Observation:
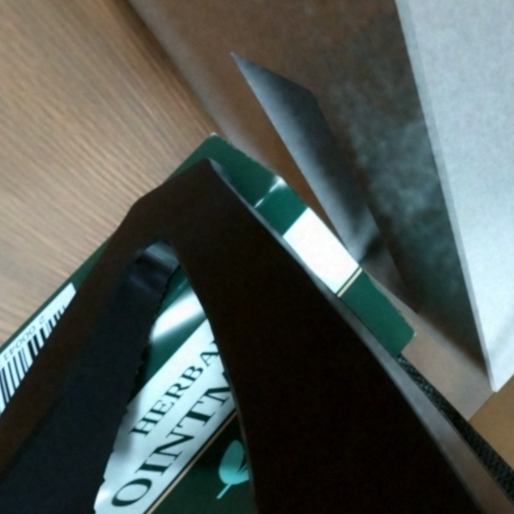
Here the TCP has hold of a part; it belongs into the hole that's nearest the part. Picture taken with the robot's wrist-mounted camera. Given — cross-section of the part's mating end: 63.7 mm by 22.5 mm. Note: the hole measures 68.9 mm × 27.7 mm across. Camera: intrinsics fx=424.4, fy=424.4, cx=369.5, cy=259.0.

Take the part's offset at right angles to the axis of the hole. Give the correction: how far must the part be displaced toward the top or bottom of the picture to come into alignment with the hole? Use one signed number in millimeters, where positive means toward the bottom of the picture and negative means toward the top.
-6.0 mm
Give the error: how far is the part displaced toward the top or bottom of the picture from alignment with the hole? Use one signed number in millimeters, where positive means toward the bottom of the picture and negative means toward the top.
+6.0 mm
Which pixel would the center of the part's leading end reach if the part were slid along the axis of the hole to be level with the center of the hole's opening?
[363, 228]
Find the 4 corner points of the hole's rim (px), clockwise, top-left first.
[228, 49], [313, 91], [419, 316], [356, 263]
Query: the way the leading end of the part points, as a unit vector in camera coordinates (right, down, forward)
[0.65, -0.75, 0.13]
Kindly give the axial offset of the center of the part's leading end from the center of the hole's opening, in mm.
7.3
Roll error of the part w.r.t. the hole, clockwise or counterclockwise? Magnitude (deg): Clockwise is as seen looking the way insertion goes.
0.0°
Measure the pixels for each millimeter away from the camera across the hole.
1.0
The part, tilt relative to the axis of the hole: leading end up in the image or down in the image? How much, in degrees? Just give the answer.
7.0° up
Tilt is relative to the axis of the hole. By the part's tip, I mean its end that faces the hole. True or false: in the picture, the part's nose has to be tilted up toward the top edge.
False
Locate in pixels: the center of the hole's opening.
[343, 209]
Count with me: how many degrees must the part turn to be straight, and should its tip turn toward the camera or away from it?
3.0 degrees, away from the camera.
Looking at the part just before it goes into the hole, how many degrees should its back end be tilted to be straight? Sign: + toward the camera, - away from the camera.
+3.0°
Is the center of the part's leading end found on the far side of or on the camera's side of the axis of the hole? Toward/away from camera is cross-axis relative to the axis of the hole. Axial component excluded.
camera's side
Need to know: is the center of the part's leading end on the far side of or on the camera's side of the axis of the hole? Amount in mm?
3.0 mm to the camera's side
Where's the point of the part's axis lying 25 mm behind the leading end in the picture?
[257, 343]
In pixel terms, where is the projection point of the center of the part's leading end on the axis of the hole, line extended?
[318, 231]
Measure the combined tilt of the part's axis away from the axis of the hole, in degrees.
7.7
